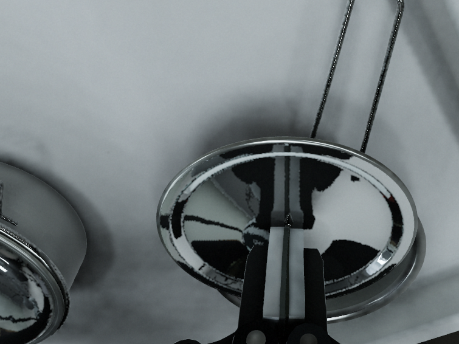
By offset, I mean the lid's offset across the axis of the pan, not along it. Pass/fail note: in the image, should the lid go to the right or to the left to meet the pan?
To the right
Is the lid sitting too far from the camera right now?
No
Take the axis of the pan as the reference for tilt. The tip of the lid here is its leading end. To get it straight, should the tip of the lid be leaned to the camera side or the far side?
Lean it 6° to the far side.
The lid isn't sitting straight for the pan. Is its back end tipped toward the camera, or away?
Away
